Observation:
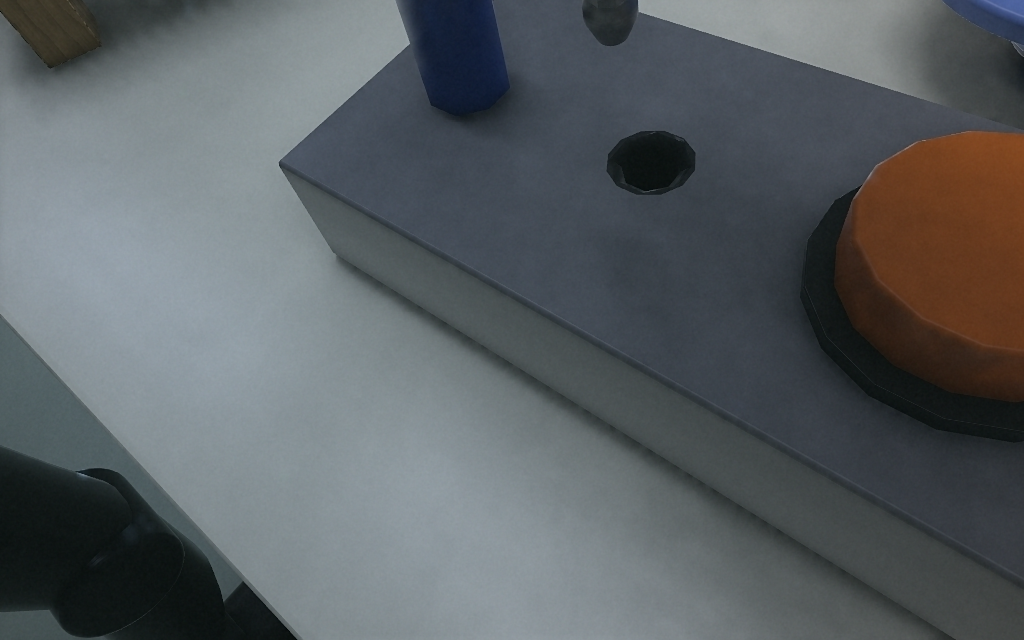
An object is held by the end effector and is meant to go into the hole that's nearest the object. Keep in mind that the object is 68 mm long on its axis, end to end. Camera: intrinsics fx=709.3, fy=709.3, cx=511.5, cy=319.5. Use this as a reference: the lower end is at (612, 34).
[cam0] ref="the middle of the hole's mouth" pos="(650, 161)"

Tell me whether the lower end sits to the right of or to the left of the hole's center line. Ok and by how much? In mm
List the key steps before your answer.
Lower end at (612, 34), hole at (650, 161)
Gap along the axis ≈ 23.1 mm
Pushed straight in, it lands at (619, 146)
Its miss has a component of 31.0 px left
Scale that way ≈ 5.79 px/mm
Offset = 31.0 / 5.79 = 5.4 mm
=> left, 5.4 mm
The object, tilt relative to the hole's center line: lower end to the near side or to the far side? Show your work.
If it were straight, the object would be seen about 54° from end-on
It's seen about 46° from end-on
Its top leans 54 - 46 = 8° to the near side, so its lower end points to the far side
=> far side
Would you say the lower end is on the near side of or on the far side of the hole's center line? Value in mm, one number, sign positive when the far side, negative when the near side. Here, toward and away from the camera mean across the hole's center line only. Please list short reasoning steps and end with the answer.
Lower end at (612, 34), hole at (650, 161)
Gap along the axis ≈ 23.1 mm
Pushed straight in, it lands at (619, 146)
Its miss has a component of 17.4 px to the far side
Scale that way ≈ 4.15 px/mm
Offset = 17.4 / 4.15 = 4.2 mm
=> 4.2
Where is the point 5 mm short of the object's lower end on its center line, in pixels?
(610, 8)
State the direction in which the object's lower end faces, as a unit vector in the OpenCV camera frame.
[0.20, 0.41, 0.89]
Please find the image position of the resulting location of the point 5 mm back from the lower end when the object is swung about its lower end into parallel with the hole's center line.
(611, 5)
